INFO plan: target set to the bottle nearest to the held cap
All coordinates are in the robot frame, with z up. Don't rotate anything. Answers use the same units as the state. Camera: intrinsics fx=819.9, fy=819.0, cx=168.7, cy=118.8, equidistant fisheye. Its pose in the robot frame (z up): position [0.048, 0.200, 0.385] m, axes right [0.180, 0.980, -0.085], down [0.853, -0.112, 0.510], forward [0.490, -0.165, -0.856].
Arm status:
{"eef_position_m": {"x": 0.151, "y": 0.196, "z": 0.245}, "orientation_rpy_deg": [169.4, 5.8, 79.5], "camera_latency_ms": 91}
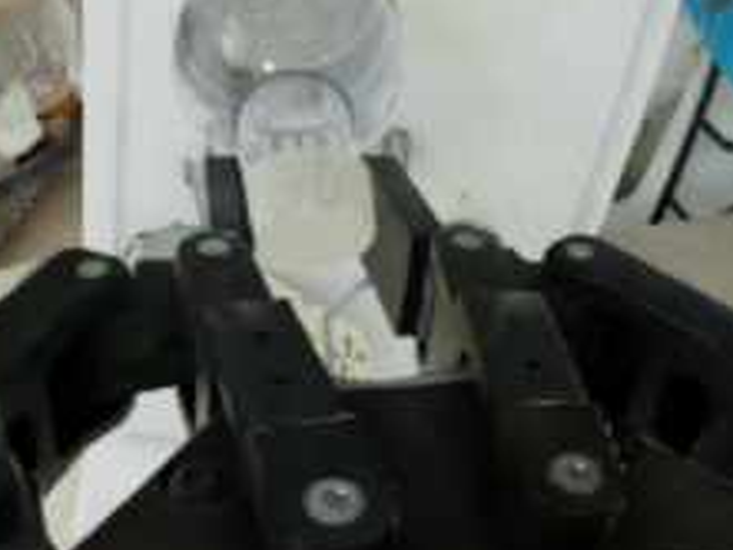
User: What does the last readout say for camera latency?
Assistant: 91 ms
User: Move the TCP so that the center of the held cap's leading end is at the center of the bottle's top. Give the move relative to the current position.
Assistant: {"x": 0.000, "y": -0.001, "z": -0.012}
